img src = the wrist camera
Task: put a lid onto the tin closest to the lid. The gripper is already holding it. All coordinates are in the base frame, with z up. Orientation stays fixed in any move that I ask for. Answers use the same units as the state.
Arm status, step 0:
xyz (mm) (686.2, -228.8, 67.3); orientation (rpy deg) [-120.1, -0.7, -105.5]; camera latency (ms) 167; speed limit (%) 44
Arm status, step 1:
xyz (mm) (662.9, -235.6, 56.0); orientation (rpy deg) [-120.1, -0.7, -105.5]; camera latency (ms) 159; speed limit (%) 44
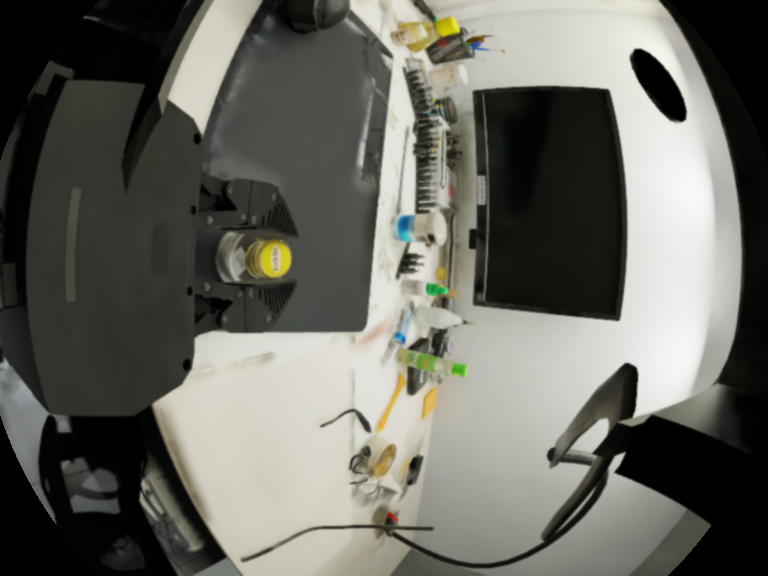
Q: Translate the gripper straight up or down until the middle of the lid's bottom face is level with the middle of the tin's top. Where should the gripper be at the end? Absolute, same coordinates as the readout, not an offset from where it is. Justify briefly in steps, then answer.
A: Now at (662.9, -235.6, 56.0)
Move by (0.0, 0.0, -5.7)
x: 662.9 + 0.0 = 662.9
y: -235.6 + 0.0 = -235.6
z: 56.0 - 5.7 = 50.3
=> (662.9, -235.6, 50.3)

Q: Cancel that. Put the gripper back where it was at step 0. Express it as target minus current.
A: (23.3, 6.8, 11.3)

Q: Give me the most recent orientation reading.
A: [-120.1, -0.7, -105.5]
